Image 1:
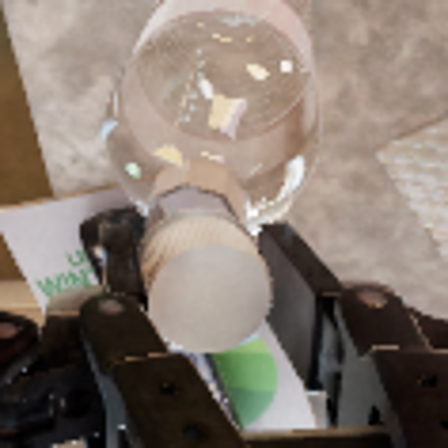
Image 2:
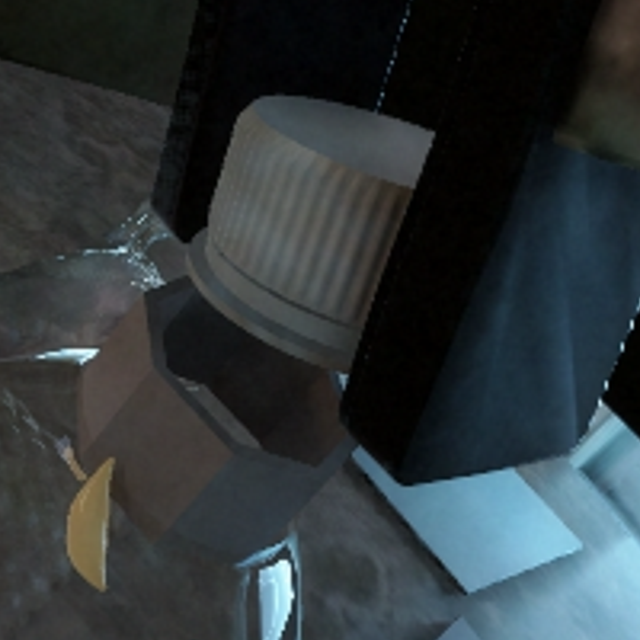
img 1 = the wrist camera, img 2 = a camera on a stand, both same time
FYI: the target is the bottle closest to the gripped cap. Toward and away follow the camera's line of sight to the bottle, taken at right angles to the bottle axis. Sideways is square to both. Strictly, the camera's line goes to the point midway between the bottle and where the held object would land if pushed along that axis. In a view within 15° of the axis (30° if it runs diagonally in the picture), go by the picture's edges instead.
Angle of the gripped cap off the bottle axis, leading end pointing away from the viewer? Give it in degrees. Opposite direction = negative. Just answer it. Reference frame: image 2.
0
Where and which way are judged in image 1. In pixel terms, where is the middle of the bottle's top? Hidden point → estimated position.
(191, 225)
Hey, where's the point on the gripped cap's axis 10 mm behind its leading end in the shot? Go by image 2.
(376, 202)
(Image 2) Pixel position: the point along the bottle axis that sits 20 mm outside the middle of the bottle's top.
(391, 207)
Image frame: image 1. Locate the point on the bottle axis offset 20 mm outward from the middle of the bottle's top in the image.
(181, 278)
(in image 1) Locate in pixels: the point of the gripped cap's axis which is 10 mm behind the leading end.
(204, 287)
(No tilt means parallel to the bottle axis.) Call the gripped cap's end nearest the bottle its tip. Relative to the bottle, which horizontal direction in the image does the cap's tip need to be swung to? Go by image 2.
Left
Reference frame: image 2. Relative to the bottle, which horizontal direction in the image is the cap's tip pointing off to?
Right
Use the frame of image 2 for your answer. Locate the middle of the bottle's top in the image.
(255, 367)
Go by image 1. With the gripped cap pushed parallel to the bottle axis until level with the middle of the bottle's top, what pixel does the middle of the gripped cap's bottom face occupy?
(200, 246)
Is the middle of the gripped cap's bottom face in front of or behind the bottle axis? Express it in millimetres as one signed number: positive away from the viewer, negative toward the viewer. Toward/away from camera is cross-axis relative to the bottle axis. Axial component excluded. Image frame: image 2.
6
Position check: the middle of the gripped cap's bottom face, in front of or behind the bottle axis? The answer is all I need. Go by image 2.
behind
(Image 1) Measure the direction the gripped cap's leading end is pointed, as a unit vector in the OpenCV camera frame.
[-0.04, -0.30, 0.95]
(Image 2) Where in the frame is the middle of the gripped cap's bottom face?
(343, 299)
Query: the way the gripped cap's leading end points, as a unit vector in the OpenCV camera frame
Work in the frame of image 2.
[-0.29, 0.92, 0.25]
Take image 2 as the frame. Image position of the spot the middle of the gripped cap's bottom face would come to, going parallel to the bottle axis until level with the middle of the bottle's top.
(292, 358)
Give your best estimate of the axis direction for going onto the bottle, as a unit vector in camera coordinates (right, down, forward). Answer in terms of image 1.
[0.22, -0.50, 0.84]
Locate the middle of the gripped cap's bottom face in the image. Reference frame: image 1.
(196, 267)
